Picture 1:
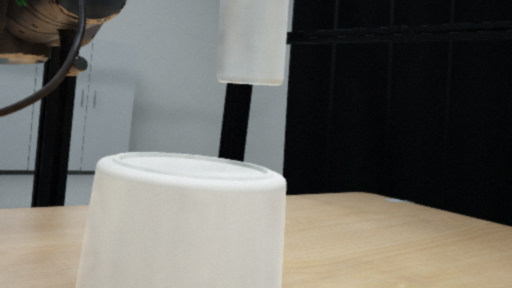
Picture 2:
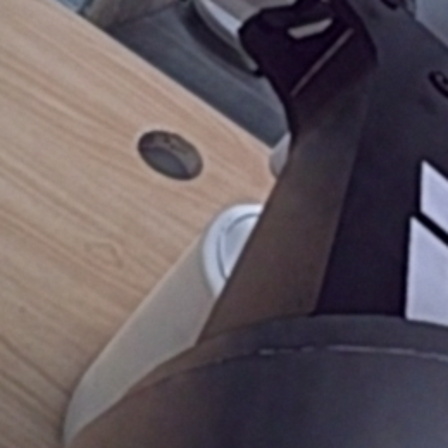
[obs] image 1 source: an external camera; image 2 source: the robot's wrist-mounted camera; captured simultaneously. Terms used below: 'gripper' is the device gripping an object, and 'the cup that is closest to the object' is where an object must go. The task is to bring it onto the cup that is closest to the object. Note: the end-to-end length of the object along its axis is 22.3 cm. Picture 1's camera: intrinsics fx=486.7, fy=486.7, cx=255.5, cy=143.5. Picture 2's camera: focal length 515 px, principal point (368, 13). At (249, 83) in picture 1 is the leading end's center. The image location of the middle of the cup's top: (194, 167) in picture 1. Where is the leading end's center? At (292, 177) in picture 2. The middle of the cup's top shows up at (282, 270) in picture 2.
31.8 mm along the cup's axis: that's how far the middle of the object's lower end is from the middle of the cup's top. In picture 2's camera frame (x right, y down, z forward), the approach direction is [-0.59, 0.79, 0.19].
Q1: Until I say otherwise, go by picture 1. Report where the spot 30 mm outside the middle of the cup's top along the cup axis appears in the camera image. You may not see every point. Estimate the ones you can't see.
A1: (203, 81)

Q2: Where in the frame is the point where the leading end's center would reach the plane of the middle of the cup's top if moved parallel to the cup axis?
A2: (240, 169)

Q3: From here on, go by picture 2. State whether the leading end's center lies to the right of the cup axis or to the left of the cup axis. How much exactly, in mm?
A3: 18.3 mm left

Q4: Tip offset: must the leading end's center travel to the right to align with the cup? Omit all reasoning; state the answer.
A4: Yes

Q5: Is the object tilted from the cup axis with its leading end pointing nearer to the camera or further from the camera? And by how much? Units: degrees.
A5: 2° nearer

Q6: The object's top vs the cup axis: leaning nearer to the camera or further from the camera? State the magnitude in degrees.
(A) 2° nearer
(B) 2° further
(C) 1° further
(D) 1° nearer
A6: B

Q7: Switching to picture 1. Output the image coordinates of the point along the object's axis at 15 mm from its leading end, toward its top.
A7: (252, 41)

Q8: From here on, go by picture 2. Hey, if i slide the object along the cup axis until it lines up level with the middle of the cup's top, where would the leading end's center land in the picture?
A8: (246, 237)

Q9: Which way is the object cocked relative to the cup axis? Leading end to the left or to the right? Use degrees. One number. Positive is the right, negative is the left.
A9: -5

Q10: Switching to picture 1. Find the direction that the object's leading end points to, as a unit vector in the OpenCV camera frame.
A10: [-0.06, 0.99, 0.14]

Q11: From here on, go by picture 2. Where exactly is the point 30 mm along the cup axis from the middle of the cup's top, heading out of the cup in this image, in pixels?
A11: (328, 213)

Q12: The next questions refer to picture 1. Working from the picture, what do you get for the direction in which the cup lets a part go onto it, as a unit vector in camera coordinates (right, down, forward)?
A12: [-0.11, 0.99, 0.07]

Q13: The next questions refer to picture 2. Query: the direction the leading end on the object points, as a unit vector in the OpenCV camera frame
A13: [-0.66, 0.73, 0.16]

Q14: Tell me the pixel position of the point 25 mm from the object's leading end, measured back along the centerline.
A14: (336, 130)

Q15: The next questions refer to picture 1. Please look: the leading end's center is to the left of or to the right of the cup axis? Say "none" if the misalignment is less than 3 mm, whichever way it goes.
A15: Right

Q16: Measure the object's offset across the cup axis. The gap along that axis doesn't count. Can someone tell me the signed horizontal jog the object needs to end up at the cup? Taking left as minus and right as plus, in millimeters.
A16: -16.3 mm
